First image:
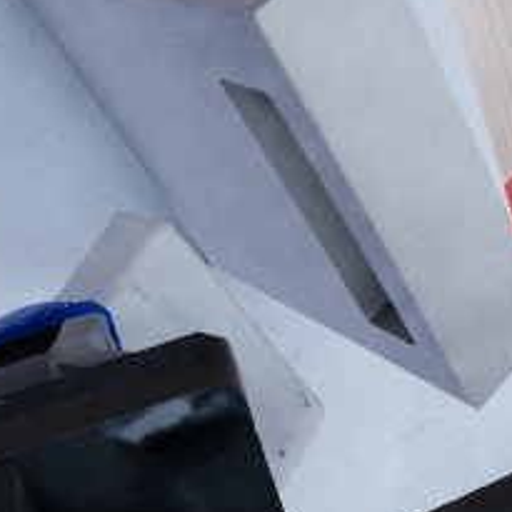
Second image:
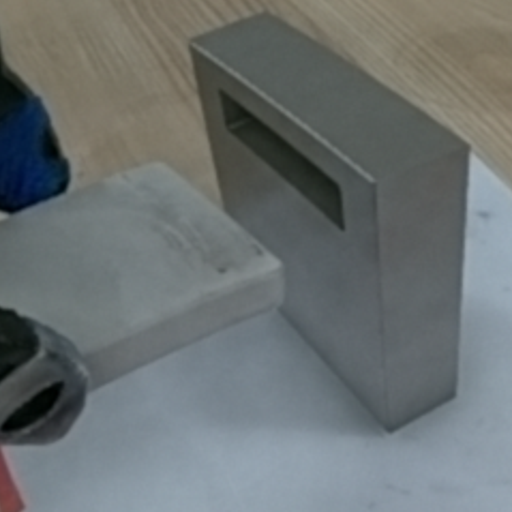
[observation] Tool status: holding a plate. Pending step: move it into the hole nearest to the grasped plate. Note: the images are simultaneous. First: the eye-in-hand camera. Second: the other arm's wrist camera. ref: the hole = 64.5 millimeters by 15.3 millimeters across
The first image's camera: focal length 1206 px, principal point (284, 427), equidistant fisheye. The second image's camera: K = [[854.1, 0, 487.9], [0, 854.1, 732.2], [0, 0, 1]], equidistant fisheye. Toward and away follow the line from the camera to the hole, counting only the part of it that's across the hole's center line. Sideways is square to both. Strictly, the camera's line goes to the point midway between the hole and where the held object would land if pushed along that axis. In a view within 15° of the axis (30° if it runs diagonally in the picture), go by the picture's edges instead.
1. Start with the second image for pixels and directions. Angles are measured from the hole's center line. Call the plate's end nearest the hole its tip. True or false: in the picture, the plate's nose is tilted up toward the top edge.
False
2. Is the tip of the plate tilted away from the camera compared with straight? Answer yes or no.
yes
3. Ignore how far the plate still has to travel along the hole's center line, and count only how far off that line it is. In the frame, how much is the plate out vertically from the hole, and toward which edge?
11 mm, toward the bottom edge
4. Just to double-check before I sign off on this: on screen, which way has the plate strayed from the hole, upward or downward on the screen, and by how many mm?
Downward, 11 mm
